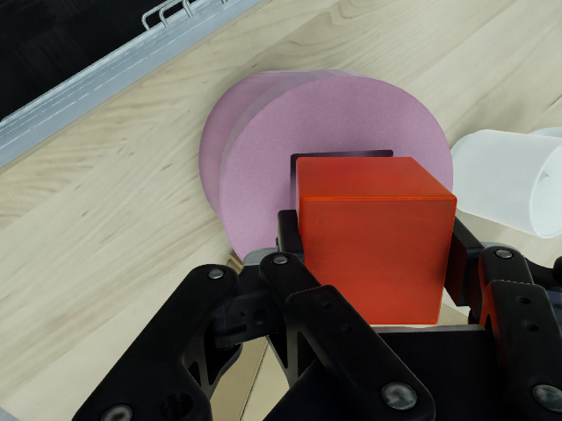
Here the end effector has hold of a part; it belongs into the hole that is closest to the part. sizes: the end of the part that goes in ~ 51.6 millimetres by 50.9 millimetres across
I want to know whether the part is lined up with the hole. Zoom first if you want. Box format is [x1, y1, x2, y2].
[210, 40, 440, 270]
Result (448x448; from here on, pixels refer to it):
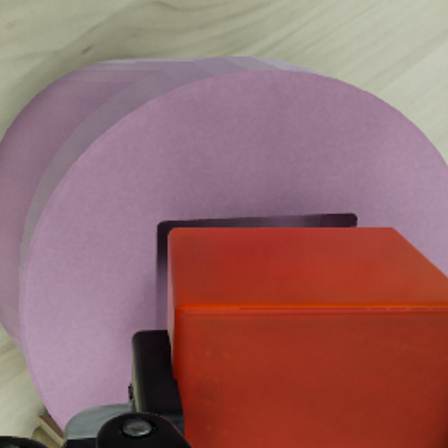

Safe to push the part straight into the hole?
Not yet. Tilt the part's back end 8° to the right and 2° toward the bottom of the picture, pivoting on its leading end. Move the part 2.5 mm to the right and 7.1 mm toward the bottom of the picture. Then push it straight in.

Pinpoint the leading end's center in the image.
(275, 331)

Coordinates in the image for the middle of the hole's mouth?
(253, 311)

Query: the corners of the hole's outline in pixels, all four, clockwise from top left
(155, 221), (358, 212), (339, 391), (155, 403)

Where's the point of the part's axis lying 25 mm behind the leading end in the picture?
(291, 376)

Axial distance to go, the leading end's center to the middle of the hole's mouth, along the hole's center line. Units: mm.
29.2 mm

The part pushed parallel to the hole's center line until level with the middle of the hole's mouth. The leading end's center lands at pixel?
(245, 287)

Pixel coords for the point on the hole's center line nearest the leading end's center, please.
(283, 357)

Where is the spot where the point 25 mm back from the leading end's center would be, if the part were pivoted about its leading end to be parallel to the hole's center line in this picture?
(308, 379)
